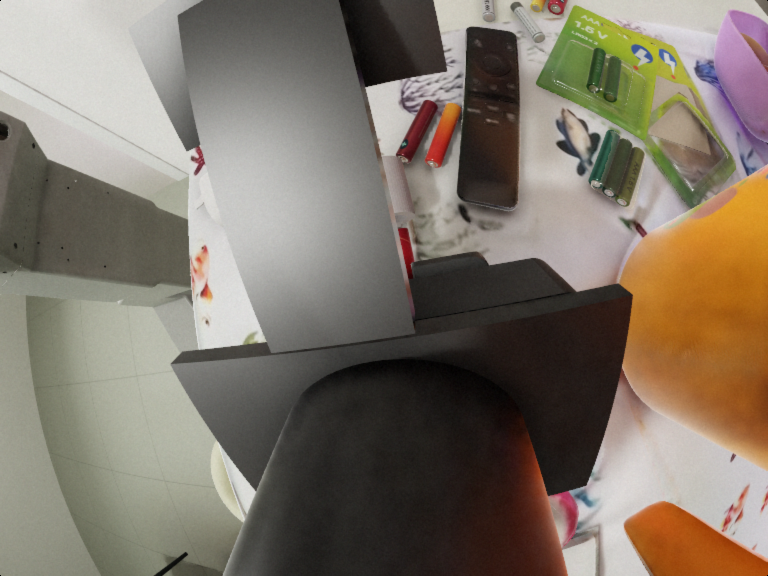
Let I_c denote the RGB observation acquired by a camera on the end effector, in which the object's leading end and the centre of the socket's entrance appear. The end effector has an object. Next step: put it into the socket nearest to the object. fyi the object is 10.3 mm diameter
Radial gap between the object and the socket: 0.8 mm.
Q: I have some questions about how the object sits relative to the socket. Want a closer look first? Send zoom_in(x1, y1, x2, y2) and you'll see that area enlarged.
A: zoom_in(340, 190, 440, 290)
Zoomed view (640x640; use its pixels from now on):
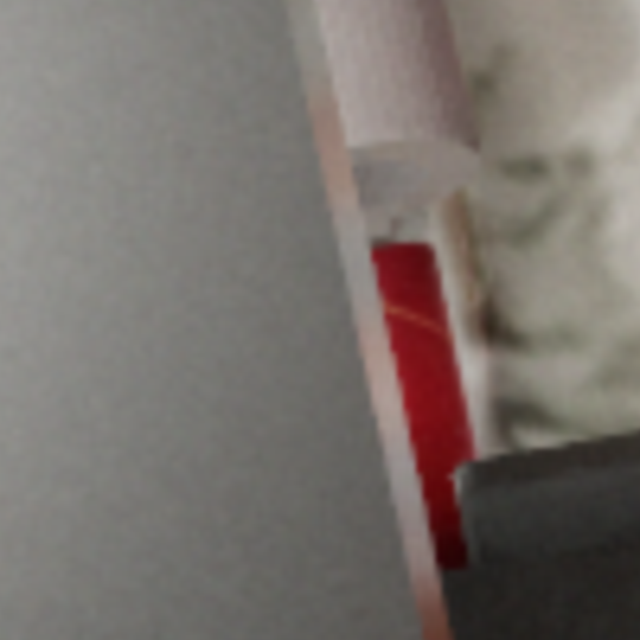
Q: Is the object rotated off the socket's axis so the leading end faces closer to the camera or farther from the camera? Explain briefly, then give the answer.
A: Leading end at (368, 240)
10 mm back along its center line: (394, 365)
If it were straight, that would be at (395, 361)
The difference has a component of 4.8 px farther from the camera
At about 2.92 px/mm, that's 4.8 / 2.92 = 1.6 mm
Its rear end leans asin(1.6 / 10) = 9° that way, so its leading end points closer to the camera
Answer: closer
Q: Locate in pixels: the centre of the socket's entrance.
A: (357, 188)
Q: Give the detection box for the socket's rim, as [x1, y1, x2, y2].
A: [285, 160, 428, 215]
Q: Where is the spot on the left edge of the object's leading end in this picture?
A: (305, 253)
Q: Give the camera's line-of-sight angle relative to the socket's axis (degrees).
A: 72
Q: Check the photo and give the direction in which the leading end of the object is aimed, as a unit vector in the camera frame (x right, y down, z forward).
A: [-0.20, -0.98, -0.05]
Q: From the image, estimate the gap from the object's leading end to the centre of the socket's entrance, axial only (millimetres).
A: 4.6
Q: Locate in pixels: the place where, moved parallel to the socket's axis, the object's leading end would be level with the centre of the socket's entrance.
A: (356, 186)
